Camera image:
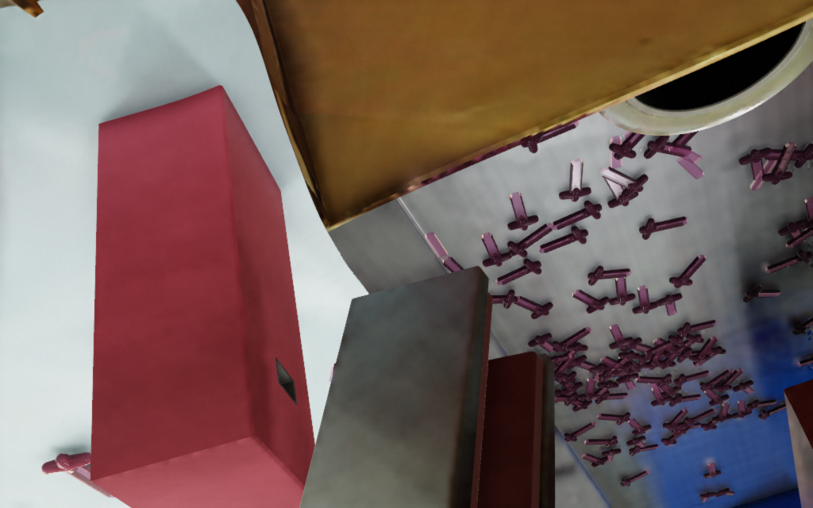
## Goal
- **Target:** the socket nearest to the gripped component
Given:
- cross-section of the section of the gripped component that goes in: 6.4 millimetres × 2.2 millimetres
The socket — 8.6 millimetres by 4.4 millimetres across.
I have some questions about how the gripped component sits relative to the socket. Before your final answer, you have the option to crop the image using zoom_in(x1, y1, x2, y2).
zoom_in(250, 320, 360, 430)
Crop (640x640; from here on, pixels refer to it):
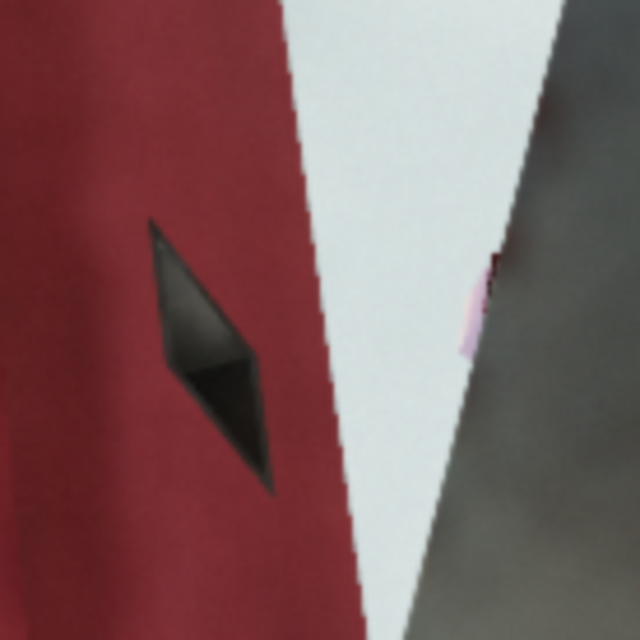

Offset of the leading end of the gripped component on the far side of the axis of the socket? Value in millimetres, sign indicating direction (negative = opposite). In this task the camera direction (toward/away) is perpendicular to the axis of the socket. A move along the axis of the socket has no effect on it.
0.0

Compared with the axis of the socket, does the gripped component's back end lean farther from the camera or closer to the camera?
Closer

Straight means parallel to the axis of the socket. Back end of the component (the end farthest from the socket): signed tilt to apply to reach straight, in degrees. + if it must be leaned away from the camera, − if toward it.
20.4°

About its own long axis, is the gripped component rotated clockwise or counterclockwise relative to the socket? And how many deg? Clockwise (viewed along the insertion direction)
Clockwise, 11.4°
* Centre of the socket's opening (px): x=212, y=359
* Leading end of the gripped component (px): x=490, y=351
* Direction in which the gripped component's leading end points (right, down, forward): [-0.86, 0.28, 0.42]
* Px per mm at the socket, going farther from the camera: 7.7
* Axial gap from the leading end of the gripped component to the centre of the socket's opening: 8.7 mm
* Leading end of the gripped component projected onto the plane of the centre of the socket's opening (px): x=229, y=423
